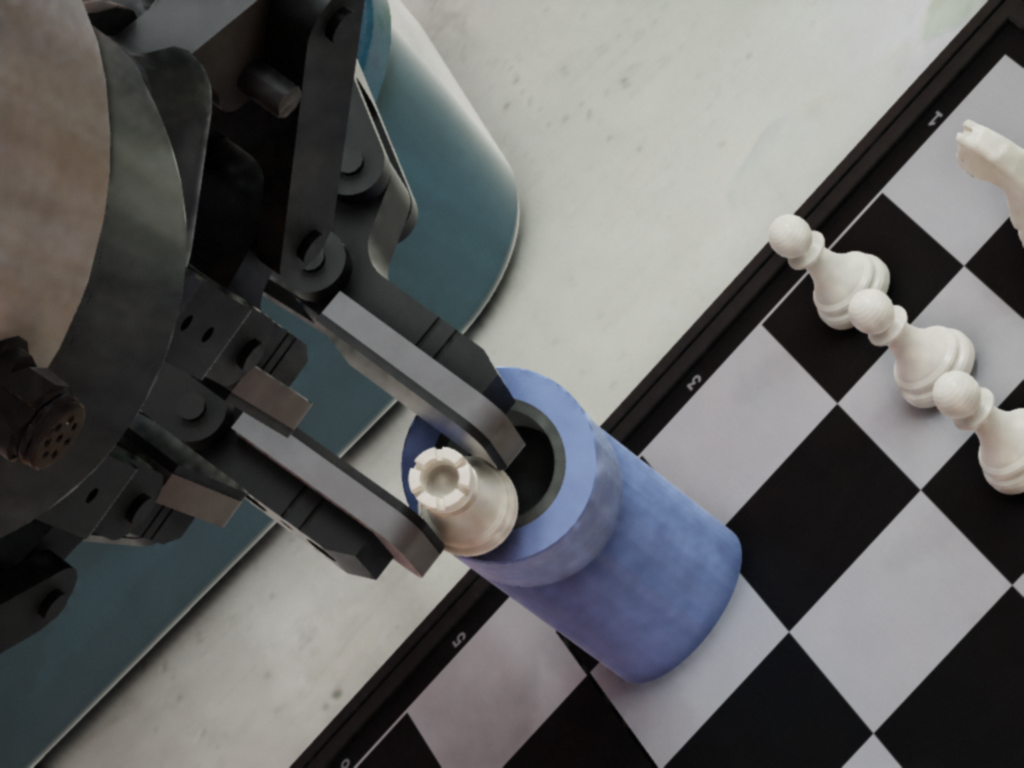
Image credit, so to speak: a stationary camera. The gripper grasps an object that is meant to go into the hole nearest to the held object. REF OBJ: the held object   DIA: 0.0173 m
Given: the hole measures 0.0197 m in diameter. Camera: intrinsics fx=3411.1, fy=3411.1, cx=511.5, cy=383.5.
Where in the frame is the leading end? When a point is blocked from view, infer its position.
(469,507)

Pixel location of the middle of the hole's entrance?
(498,464)

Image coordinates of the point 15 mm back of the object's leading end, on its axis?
(454,492)

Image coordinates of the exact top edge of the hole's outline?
(498,408)

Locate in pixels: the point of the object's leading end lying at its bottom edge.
(469,557)

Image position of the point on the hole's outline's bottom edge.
(498,520)

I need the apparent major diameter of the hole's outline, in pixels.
113 px

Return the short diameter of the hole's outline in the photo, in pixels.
109 px

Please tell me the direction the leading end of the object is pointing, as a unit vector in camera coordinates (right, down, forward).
[0.16, 0.21, 0.96]

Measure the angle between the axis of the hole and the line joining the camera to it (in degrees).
14 degrees

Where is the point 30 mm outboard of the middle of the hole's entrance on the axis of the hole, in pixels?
(467,434)

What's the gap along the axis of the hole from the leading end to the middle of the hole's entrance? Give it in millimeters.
Unclear from nearly end-on: roughly 0 to 49 mm. A look from the side would help.

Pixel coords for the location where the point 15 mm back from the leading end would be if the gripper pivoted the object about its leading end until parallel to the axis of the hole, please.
(453,494)

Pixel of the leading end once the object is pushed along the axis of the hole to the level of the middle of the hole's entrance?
(475,513)

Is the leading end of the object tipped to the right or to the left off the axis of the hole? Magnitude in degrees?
left, 1 degree

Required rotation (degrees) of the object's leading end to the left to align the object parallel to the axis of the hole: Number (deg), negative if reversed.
-1

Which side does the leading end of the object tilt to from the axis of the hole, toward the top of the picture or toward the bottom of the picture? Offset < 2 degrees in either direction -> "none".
none

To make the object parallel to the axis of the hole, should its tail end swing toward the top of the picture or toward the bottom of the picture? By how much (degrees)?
down, 1 degree

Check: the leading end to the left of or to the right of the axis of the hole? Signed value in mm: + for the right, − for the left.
-4

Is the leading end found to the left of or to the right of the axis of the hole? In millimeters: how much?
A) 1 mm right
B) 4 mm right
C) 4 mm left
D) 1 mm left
C

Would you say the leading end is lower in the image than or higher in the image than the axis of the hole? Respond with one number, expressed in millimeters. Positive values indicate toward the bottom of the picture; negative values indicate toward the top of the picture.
9
